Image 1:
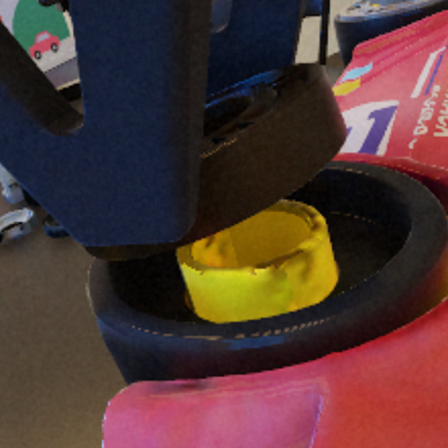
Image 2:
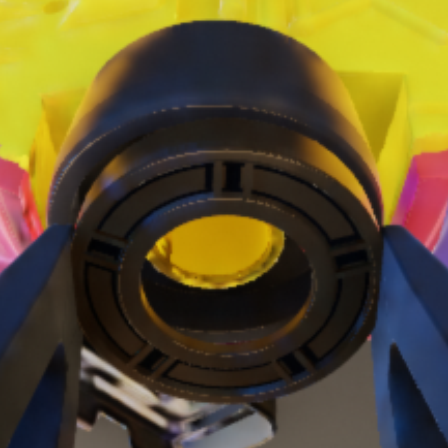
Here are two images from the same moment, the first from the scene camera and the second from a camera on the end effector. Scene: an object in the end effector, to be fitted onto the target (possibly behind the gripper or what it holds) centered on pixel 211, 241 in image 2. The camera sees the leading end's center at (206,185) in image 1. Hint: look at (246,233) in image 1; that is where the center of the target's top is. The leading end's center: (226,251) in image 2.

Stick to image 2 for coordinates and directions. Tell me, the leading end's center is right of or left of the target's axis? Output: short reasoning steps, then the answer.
Leading end at (226,251), target at (211,241)
Gap along the axis ≈ 6.8 mm
Pushed straight on, it lands at (227,216)
Its miss has a component of 15.3 px right
Scale that way ≈ 7.4 px/mm
Offset = 15.3 / 7.4 = 2.1 mm
So: Right
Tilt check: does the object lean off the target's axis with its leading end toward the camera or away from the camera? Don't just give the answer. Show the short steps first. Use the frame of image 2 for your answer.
If it were straight, the object would be seen about 45° from end-on
It's seen about 34° from end-on
Its rear end leans 45 - 34 = 11° toward the camera, so its leading end points away from the camera
So: Away
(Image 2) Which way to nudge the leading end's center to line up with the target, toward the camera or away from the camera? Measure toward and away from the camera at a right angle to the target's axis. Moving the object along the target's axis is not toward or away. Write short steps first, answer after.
Image 2: leading end at (226,251), target at (211,241)
Image 1: leading end at (206,185), target at (246,233)
Let g be the gap along the axis, d the offset away from image 2's camera, and s the offset to the right in image 2
s ≈ 2.1 mm
In image 2 it looks 1.2 mm out along the axis: 0.7 g + 0.72 d - 0.01 s = 1.2
In image 1 it looks 7.9 mm out along the axis: 0.88 g - 0.2 d + 0.42 s = 7.9
Solving: g = 6.8 mm, d = -5.0 mm
So: Away
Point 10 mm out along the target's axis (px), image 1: (228,167)
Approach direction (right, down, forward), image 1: [0.34, 0.88, 0.34]
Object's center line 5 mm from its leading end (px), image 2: (226,273)
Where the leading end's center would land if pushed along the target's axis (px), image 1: (218,226)
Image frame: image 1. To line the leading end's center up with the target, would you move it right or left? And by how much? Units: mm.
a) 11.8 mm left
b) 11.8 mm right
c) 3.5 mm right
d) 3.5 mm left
c
